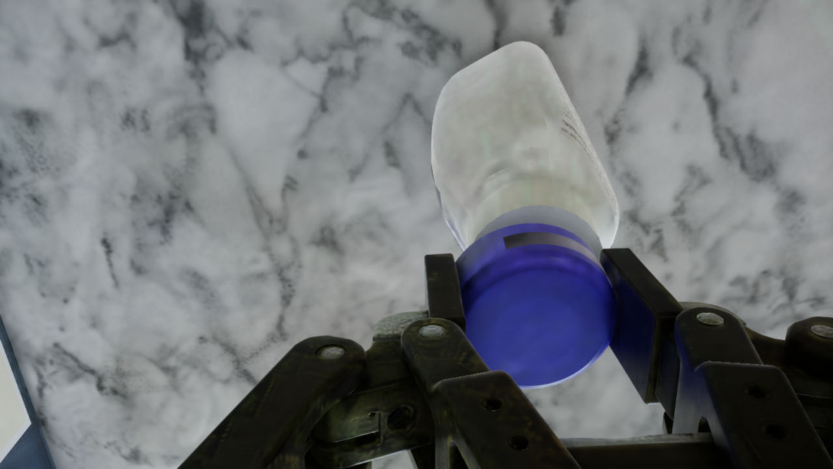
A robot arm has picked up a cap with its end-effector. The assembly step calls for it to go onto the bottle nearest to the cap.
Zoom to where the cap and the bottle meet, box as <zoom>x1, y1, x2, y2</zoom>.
<zoom>370, 90, 690, 410</zoom>
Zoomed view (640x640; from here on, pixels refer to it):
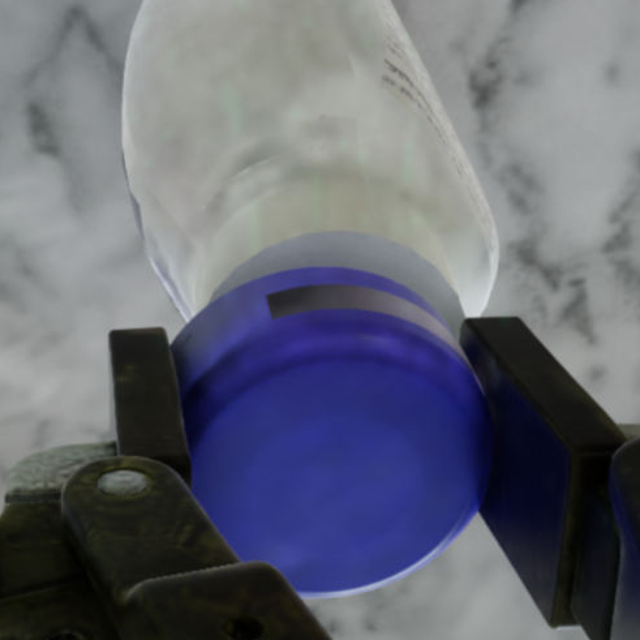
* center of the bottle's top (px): x=331, y=352
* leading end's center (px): x=306, y=399
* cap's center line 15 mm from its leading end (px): x=327, y=468
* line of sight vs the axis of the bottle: 29.8 degrees
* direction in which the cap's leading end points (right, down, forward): [-0.03, -0.47, 0.88]
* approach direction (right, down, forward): [0.08, -0.45, 0.89]
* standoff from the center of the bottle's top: 10.3 mm
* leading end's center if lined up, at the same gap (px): x=337, y=392
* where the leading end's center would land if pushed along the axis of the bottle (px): x=302, y=359
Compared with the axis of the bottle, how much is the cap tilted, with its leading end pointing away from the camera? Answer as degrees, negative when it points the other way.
-2.7
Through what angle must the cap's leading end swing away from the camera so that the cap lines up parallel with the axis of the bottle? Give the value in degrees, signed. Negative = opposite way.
2.7
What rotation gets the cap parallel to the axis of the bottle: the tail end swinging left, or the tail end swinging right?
left
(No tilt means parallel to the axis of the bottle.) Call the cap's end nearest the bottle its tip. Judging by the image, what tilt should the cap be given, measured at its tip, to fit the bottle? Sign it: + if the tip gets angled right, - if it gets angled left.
5.8°
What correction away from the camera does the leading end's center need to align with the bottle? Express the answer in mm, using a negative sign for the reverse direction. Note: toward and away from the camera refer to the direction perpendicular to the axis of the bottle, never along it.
-0.5
